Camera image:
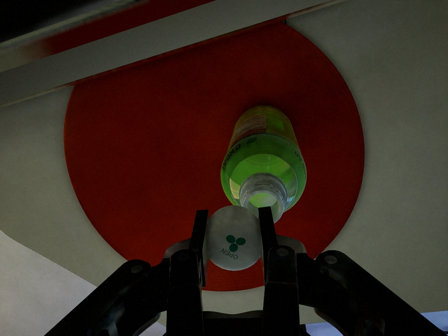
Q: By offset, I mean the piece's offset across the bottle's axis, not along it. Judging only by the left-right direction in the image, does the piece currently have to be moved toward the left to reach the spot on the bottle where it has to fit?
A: No

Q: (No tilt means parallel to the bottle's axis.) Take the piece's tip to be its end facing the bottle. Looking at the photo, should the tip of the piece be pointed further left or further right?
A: It should be pointed further right.

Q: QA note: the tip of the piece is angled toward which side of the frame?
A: Left

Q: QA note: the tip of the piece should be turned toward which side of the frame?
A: Right
